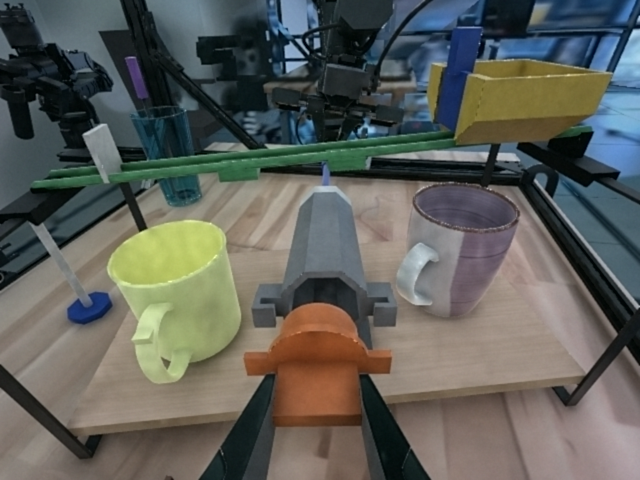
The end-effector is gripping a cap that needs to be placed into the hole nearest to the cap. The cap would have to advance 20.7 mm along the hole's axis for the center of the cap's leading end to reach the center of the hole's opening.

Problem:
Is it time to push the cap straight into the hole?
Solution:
No. Swing the cap's rear end 4 deg closer to the camera, pivoting on its leading end. Shift the cap 3 mm right and 3 mm farther from the camera. Then push it straight in.
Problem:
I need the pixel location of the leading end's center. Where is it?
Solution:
[318, 329]
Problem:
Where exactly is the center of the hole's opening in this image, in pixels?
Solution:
[324, 307]
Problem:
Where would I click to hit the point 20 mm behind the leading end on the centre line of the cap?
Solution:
[317, 363]
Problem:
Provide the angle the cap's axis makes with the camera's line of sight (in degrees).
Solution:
47
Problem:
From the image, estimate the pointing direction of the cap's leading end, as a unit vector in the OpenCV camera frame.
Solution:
[0.01, -0.52, 0.86]
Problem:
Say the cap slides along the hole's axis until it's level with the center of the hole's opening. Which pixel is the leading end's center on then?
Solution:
[319, 303]
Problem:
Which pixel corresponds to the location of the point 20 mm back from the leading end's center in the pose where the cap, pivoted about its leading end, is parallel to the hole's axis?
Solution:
[317, 360]
